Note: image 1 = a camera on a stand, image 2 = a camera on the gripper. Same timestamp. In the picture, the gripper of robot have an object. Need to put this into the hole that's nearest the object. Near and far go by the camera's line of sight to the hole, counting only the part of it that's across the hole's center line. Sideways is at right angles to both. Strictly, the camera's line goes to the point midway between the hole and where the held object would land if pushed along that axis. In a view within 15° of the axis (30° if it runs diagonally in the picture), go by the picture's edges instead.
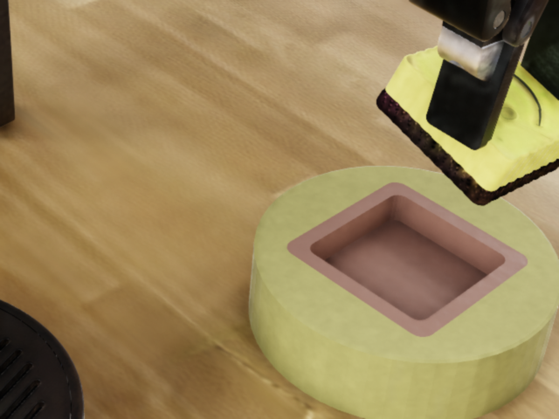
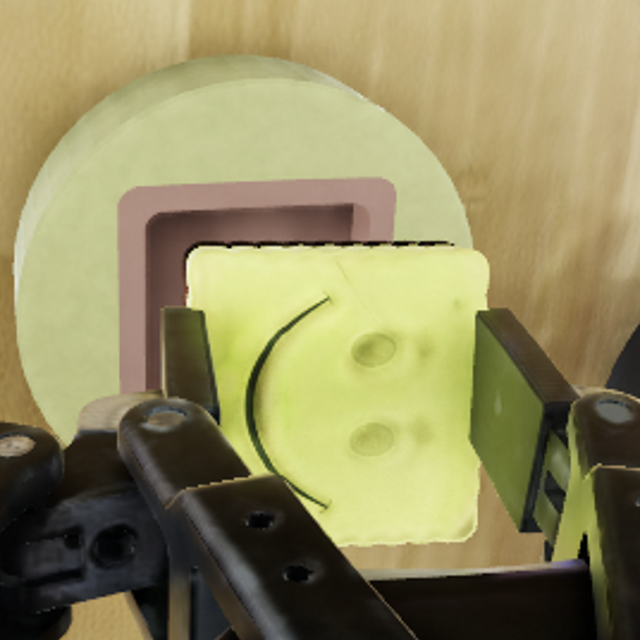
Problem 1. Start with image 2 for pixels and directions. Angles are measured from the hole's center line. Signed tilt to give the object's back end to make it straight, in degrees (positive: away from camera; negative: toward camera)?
+19°

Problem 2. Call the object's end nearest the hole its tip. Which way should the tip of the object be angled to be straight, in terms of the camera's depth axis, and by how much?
Toward the camera, 19°

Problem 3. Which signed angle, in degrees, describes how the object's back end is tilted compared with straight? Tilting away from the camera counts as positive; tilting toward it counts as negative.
-19°

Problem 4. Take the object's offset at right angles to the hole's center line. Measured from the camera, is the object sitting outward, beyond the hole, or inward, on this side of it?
Inward

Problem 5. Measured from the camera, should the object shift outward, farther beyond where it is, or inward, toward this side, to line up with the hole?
Outward

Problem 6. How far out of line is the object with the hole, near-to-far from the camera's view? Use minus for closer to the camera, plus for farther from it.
-12.8 mm
